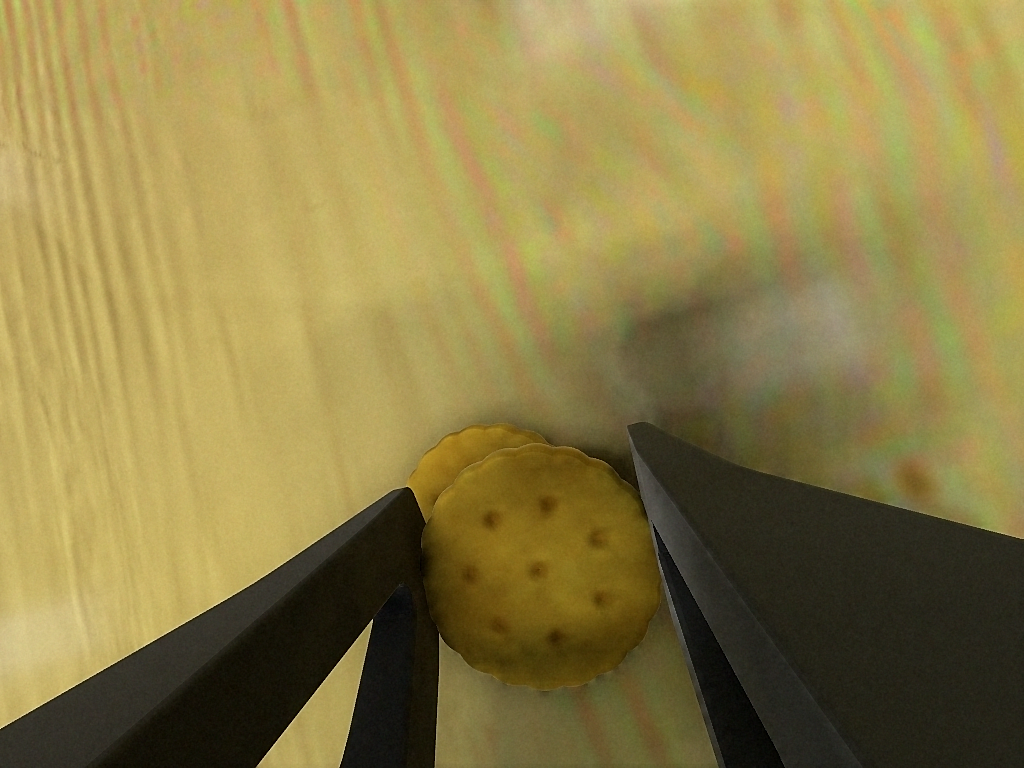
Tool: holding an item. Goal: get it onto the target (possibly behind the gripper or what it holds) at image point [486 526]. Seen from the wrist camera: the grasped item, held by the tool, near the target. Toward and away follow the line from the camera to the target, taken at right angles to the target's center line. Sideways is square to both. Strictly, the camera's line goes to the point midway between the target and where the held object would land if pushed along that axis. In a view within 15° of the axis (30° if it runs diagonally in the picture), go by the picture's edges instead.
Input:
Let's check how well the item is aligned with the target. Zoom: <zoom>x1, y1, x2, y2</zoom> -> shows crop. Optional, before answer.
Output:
<zoom>260, 188, 840, 768</zoom>
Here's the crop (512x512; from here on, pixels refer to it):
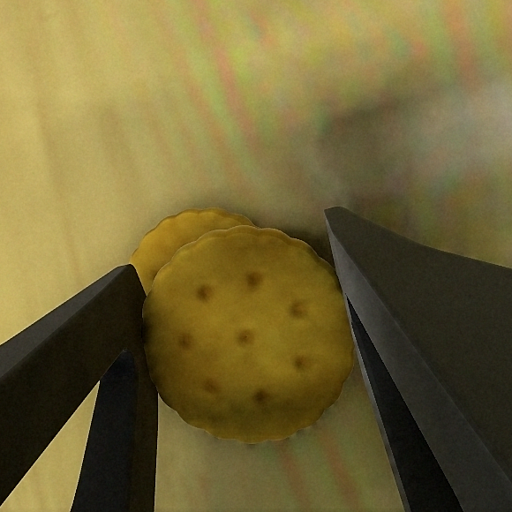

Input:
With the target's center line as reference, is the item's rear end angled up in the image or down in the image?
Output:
Down

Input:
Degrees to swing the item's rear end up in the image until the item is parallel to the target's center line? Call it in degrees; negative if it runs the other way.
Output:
11

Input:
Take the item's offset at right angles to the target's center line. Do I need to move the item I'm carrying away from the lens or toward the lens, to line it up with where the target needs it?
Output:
I need to move it away from the lens.

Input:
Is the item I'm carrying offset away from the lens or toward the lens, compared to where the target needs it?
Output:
It's offset toward the lens.

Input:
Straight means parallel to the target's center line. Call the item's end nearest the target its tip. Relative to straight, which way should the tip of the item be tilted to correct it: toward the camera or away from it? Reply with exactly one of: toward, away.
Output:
toward

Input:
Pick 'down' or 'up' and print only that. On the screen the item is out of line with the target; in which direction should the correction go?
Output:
up

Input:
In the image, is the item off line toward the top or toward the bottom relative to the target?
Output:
Toward the bottom

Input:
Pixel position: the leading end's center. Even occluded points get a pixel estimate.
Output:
(248, 327)

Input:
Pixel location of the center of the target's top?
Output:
(200, 298)

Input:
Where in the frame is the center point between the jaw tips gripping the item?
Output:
(235, 270)

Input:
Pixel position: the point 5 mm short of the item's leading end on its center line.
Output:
(246, 337)

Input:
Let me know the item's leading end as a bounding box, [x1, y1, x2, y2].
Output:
[145, 224, 353, 429]

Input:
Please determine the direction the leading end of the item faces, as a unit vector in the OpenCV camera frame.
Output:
[0.09, -0.03, 1.00]

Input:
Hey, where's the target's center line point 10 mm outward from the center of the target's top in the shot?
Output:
(178, 308)

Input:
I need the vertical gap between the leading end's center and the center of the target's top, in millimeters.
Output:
10 mm

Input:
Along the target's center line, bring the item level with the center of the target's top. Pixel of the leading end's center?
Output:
(263, 316)

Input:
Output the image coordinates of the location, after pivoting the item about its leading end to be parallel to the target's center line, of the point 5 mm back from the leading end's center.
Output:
(238, 334)

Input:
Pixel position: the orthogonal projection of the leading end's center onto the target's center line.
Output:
(179, 308)

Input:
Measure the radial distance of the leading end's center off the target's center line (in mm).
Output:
13 mm

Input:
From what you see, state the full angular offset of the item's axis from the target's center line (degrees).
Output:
15°
